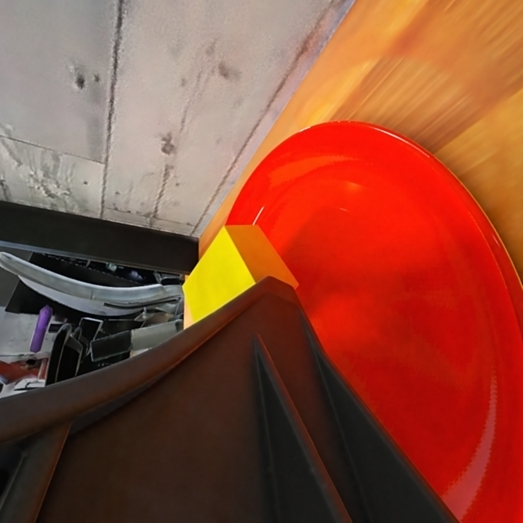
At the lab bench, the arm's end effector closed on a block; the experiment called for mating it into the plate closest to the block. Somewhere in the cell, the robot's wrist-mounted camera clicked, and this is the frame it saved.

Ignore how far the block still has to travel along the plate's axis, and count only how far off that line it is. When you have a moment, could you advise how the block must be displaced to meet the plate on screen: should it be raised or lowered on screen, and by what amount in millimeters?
Lowered, 14.3 mm

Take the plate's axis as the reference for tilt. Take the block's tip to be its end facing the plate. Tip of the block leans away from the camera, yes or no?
Yes

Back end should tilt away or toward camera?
away

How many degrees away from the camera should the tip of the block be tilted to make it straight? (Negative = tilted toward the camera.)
-15°

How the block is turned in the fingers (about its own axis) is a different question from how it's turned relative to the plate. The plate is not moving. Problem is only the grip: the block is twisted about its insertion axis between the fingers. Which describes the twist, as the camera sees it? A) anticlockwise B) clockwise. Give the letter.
A

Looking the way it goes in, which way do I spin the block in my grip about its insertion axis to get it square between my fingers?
Clockwise
